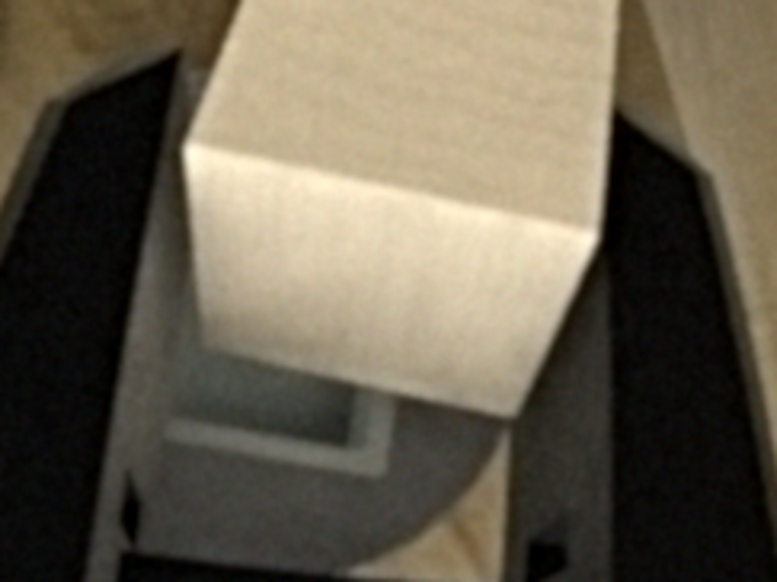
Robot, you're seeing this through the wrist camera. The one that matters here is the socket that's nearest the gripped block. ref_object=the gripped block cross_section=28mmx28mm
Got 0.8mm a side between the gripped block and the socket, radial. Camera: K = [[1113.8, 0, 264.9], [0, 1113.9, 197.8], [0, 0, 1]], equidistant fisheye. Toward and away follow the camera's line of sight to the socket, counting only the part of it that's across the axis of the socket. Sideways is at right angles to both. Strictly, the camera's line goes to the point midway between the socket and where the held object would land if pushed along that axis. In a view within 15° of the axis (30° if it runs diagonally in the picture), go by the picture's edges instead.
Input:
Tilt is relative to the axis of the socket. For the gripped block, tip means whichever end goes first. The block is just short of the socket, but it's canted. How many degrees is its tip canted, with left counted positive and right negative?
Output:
-8.4°
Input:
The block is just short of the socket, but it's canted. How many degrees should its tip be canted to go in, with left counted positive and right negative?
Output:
+8.4°
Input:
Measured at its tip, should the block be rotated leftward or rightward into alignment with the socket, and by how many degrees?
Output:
Leftward, 8.4°
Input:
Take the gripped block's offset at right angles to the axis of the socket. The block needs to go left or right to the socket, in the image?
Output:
Left
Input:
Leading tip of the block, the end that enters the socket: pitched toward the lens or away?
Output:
Toward the lens
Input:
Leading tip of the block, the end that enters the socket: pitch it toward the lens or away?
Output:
Away
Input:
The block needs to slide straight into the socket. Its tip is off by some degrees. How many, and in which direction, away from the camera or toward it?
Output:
10.0 degrees, toward the camera.
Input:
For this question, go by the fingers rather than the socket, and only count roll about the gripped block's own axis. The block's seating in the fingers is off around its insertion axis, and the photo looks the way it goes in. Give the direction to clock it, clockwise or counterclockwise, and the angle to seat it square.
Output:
counterclockwise, 8.7°
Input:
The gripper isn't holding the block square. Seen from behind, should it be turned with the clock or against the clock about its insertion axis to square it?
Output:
It should be turned against the clock.
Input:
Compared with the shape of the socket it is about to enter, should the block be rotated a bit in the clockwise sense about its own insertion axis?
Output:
No
